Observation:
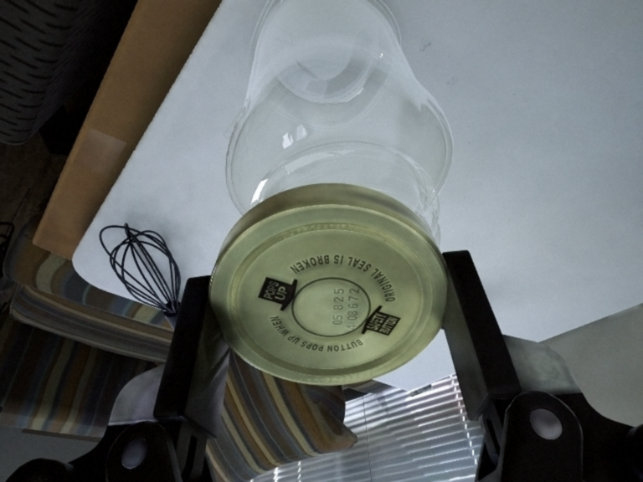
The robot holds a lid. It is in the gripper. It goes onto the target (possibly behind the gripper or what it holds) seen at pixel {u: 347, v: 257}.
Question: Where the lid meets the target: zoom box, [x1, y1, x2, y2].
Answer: [180, 90, 570, 480]
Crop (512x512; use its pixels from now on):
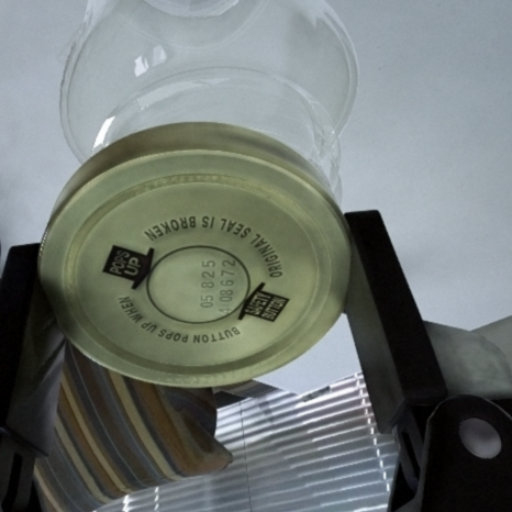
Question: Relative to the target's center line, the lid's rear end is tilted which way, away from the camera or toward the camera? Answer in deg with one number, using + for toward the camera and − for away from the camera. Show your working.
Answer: If it were straight, the lid would be seen about 55° from end-on
It's seen about 39° from end-on
Its rear end leans 55 - 39 = 16° toward the camera, so its leading end points away from the camera
So: 16
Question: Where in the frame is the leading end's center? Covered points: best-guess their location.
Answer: (195, 256)
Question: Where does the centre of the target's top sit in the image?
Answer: (219, 219)
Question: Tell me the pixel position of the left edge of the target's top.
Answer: (98, 230)
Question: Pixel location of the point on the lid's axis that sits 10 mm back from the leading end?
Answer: (196, 286)
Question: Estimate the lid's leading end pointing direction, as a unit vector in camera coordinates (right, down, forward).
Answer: [-0.01, -0.53, 0.85]
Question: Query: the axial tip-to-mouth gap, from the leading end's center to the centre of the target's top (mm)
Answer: 10.3 mm
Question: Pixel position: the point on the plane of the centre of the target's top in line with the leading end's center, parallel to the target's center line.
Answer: (193, 221)
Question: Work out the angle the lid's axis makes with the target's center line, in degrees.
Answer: 16°
